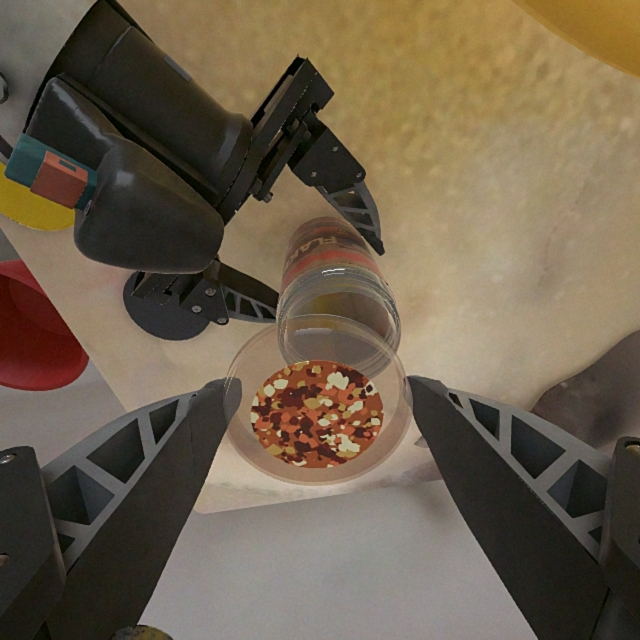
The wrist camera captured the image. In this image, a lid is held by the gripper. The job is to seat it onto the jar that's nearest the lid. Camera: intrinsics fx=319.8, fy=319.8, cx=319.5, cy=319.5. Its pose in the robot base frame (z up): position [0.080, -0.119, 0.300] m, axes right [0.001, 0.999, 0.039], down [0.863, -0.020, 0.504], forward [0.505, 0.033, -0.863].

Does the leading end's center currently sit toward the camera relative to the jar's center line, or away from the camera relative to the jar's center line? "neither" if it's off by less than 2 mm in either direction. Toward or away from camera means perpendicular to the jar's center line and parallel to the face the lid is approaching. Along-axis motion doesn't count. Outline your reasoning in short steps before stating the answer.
Leading end at [316, 396], jar at [340, 343]
Gap along the axis ≈ 38.1 mm
Pushed straight on, it lands at [314, 338]
Its miss has a component of 7.1 px toward the camera
Scale that way ≈ 1.75 px/mm
Offset = 7.1 / 1.75 = 4.1 mm
Answer: toward
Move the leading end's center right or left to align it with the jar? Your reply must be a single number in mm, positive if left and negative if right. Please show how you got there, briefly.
Leading end at [316, 396], jar at [340, 343]
Gap along the axis ≈ 38.1 mm
Pushed straight on, it lands at [314, 338]
Its miss has a component of 25.6 px left
Scale that way ≈ 2.12 px/mm
Offset = 25.6 / 2.12 = 12.1 mm
Answer: -12.1
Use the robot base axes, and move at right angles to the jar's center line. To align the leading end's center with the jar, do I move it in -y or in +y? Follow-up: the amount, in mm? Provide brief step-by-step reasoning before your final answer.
Move right ≈ 12.1 mm, along [-0.10, 1.00, 0.00]
Move away from the camera ≈ 4.1 mm, along [1.00, 0.10, 0.00]
y: 12.1 × 1.0 + 4.1 × 0.1 = 12.5 mm
Answer: +y, 12.5 mm
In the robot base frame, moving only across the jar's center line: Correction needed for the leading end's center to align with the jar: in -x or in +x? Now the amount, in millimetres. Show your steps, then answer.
Move right ≈ 12.1 mm, along [-0.10, 1.00, 0.00]
Move away from the camera ≈ 4.1 mm, along [1.00, 0.10, 0.00]
x: 12.1 × -0.1 + 4.1 × 1.0 = 2.9 mm
Answer: +x, 2.9 mm
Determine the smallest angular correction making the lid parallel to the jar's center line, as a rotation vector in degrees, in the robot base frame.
[-1, 8, 0]
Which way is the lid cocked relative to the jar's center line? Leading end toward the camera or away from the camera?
away
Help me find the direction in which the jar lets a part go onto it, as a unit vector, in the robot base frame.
[0.00, 0.00, -1.00]
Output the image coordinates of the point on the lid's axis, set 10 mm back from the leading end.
[317, 414]
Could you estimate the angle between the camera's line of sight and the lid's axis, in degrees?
36 degrees
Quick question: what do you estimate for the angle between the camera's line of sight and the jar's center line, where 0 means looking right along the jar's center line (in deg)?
35 degrees
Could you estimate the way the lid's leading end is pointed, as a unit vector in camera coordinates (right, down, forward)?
[-0.03, -0.38, 0.92]
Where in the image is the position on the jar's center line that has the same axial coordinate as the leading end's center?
[350, 401]
